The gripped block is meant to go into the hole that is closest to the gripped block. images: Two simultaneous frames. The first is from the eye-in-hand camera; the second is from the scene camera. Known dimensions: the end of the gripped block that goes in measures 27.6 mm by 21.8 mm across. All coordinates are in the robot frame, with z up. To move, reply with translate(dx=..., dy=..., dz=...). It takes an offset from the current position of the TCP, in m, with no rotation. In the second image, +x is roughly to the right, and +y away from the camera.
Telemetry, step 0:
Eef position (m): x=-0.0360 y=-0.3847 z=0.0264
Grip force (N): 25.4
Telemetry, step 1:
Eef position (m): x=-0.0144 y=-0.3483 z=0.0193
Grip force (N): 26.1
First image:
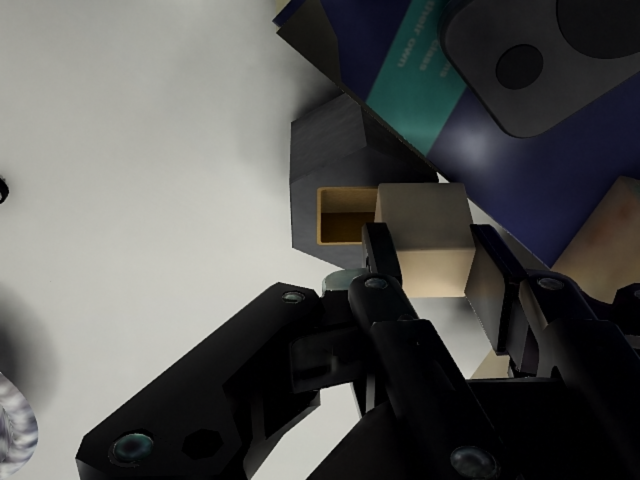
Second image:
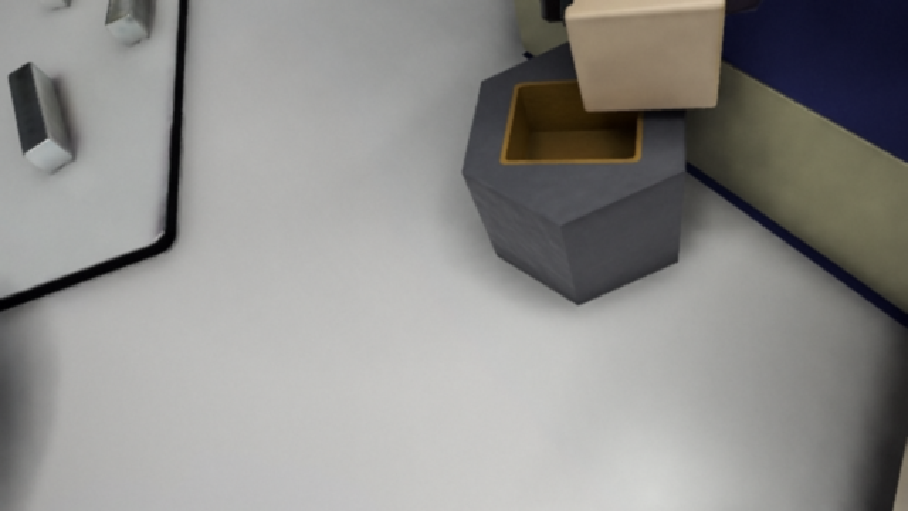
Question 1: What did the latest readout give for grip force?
26.1 N
